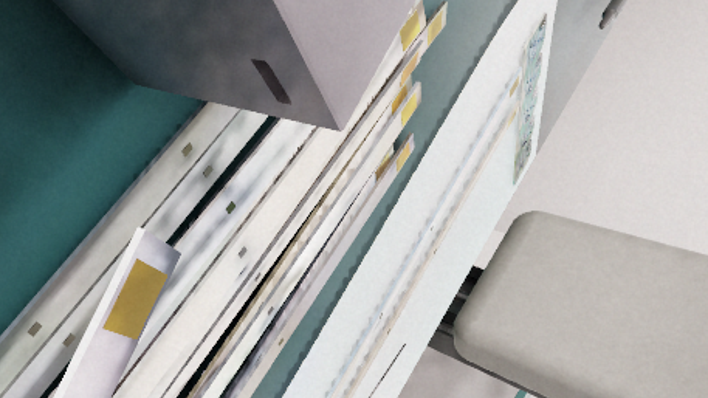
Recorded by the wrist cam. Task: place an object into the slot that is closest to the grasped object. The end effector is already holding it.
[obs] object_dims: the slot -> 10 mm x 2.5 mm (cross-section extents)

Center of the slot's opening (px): (272, 83)
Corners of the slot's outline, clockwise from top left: (250, 58), (267, 61), (293, 105), (278, 102)
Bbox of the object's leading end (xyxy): [137, 226, 181, 253]
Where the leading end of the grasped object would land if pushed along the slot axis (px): (256, 68)
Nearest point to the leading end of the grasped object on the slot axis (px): (179, 251)
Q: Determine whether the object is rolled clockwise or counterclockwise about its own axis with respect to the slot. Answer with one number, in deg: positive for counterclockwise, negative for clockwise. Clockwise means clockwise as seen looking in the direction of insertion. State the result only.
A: -0.4
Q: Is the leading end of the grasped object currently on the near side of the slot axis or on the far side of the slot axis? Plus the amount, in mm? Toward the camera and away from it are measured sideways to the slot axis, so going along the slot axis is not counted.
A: Near side, 2 mm
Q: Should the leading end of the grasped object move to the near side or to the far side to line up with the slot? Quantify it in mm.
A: Far side, 2 mm
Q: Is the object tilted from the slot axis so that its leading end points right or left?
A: Left
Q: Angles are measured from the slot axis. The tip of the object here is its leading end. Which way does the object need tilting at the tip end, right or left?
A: Right
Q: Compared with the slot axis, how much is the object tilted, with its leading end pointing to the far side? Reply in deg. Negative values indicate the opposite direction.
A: +2.2
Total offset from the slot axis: 3 mm
